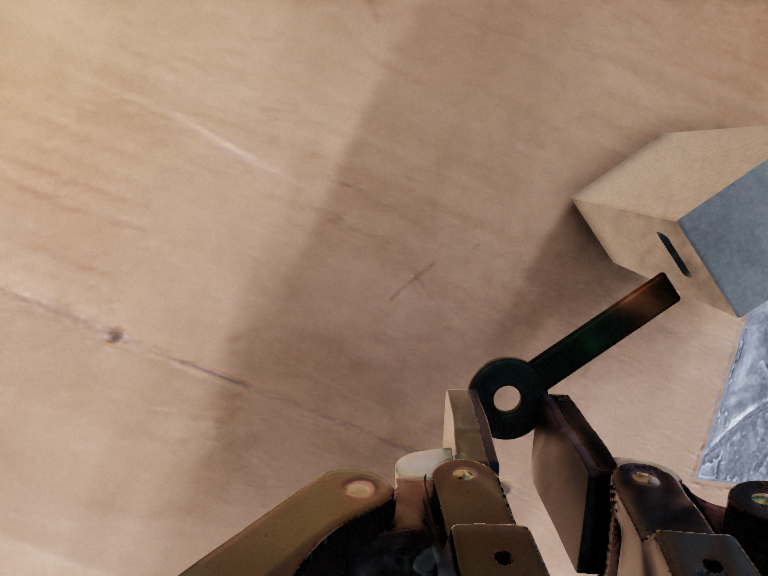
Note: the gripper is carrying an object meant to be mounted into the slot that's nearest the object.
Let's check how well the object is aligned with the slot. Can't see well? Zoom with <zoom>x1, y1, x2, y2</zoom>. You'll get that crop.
<zoom>540, 180, 740, 380</zoom>
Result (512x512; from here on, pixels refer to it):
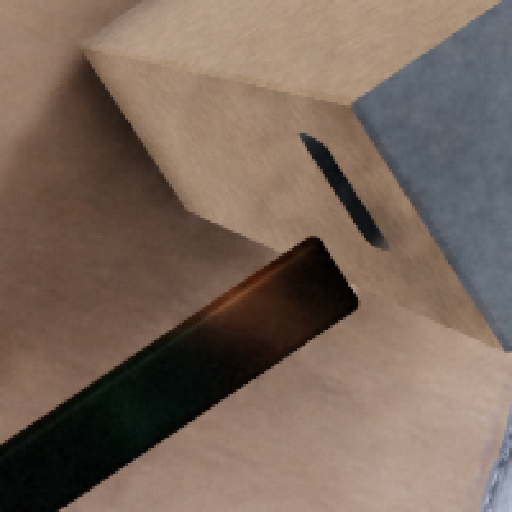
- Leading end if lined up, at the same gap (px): [309, 216]
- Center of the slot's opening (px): [344, 192]
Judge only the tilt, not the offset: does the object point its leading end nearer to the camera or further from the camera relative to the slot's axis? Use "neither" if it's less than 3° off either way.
neither
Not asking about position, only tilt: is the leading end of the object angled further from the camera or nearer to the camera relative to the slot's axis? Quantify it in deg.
Nearer, 1.1°
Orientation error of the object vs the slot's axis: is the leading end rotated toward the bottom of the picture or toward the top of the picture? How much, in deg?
Up, 0.8°
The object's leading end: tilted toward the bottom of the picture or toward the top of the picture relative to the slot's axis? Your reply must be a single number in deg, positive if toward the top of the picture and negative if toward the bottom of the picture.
0.8
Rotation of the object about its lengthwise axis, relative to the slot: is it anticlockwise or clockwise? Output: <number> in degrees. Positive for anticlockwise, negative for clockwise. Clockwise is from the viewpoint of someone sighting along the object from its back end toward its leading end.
-1.2
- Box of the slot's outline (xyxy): [299, 131, 389, 250]
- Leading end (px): [340, 268]
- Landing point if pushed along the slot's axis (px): [376, 245]
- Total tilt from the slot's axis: 1.4°
